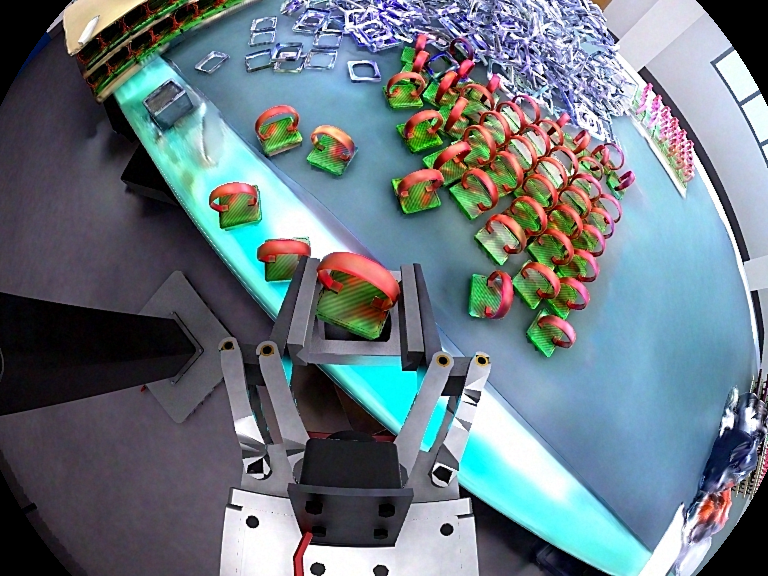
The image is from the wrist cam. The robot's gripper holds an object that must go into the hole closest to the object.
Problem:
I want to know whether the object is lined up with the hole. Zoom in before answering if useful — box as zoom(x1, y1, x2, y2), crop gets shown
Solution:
zoom(280, 230, 410, 360)
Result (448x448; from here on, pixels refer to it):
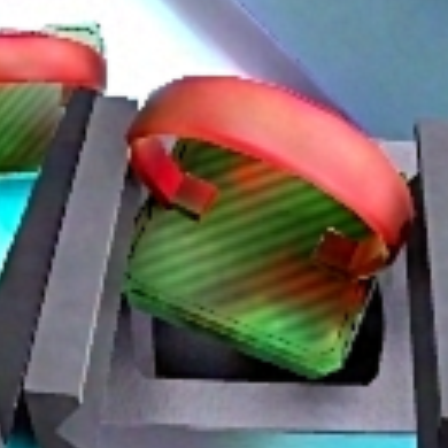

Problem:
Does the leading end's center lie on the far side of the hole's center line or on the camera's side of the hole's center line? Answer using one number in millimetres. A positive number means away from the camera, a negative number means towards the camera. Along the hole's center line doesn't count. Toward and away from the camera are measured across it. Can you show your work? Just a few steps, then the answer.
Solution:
Leading end at [262, 247], hole at [260, 274]
Gap along the axis ≈ 5.6 mm
Pushed straight in, it lands at [264, 258]
Its miss has a component of 15.0 px away from the camera
Scale that way ≈ 4.8 px/mm
Offset = 15.0 / 4.8 = 3.1 mm
Answer: +3.1

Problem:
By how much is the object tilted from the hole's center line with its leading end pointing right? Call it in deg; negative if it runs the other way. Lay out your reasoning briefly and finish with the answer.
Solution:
Leading end at [262, 247]
30 mm back along its center line: [266, 175]
If it were straight, that would be at [253, 179]
The difference has a component of 13.0 px right
At about 6.13 px/mm, that's 13.0 / 6.13 = 2.1 mm
Its tail end leans asin(2.1 / 30) = 4° that way, so its leading end points left
Answer: -4

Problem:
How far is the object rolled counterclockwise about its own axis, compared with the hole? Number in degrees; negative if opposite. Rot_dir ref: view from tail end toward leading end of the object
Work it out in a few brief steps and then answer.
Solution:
Across its leading end, its midline runs from [155, 205] to [373, 290]
Matched to the hole, that would run from [144, 240] to [380, 254]
So it's rolled about 20° clockwise
Answer: -20

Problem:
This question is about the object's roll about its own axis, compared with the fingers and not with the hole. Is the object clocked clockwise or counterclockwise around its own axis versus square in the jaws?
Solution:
Clockwise

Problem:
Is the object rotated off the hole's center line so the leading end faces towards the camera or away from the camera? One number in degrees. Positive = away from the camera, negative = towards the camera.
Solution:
-1

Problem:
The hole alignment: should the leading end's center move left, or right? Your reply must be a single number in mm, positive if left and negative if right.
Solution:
+1.1

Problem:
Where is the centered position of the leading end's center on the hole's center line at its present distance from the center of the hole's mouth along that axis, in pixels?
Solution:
[259, 263]
